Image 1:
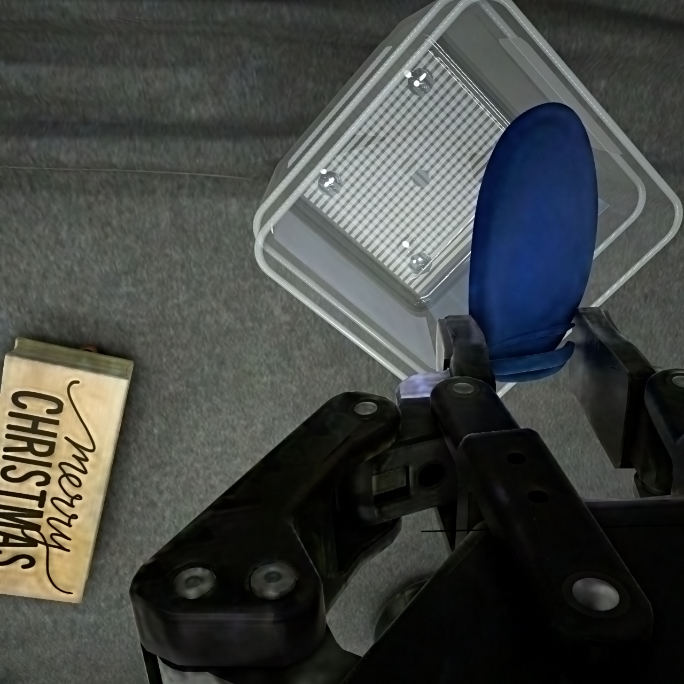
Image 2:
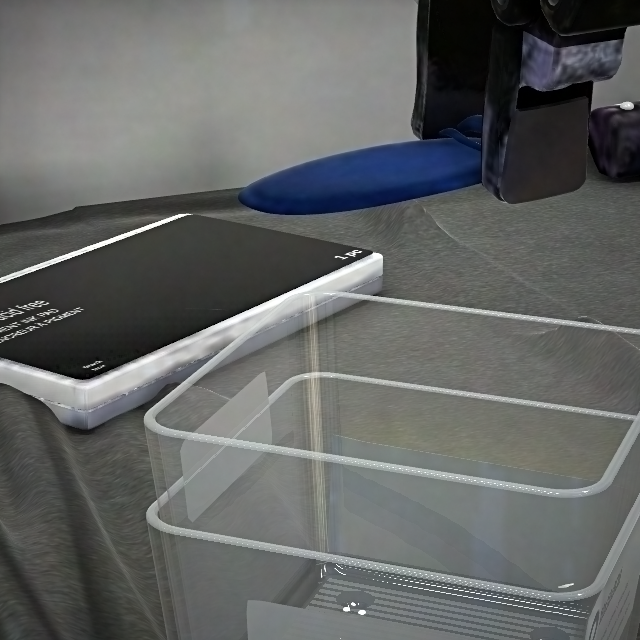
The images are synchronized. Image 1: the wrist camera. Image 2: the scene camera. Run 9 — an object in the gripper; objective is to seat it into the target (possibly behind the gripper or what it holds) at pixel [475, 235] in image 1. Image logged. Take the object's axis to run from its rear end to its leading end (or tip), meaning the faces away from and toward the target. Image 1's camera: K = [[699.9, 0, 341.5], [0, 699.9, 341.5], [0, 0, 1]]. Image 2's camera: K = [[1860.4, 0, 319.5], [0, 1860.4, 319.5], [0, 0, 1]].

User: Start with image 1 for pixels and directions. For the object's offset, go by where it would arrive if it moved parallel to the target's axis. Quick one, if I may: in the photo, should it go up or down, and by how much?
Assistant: Down, 11.9 mm
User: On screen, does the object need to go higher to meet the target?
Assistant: No
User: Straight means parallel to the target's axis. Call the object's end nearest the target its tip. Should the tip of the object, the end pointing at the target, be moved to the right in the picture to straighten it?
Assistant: No
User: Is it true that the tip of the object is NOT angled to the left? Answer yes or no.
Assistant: yes
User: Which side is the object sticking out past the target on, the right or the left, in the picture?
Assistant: left
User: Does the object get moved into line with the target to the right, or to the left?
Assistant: right
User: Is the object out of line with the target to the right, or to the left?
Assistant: left
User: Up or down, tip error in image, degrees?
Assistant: Down 7°
